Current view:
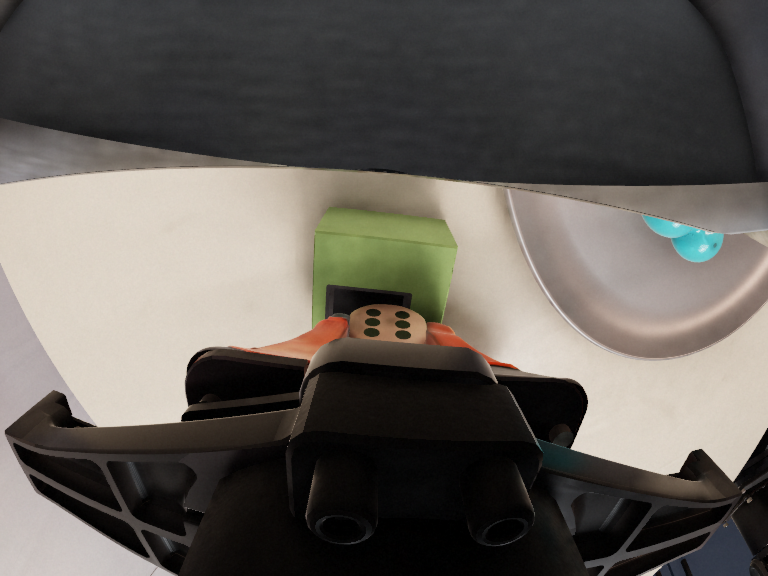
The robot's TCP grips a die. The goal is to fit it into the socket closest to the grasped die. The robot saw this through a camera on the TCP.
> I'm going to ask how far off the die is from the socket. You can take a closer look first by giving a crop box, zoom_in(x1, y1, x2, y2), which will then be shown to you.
zoom_in(300, 250, 490, 440)
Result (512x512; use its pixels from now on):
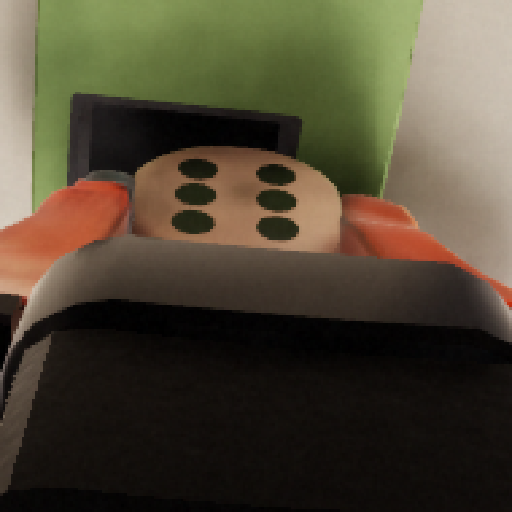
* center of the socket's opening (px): (176, 205)
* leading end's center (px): (229, 228)
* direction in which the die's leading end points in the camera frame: [0.02, -0.46, 0.89]
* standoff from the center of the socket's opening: 0.4 mm
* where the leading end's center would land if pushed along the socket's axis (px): (229, 226)
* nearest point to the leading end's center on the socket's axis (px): (176, 207)
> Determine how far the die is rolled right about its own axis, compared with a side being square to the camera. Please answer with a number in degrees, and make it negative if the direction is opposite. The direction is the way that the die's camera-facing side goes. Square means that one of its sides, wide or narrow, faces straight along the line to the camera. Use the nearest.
2.7
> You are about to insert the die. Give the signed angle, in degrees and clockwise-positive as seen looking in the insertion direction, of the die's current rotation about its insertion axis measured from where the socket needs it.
-2.1°
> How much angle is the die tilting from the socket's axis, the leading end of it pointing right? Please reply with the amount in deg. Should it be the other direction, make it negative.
0.7
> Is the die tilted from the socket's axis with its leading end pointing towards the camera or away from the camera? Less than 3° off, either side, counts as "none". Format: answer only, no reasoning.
none
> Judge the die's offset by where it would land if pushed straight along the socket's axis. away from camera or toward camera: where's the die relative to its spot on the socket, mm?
away from camera, 3.1 mm
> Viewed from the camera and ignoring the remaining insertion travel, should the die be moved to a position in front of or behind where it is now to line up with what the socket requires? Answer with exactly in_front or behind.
in_front
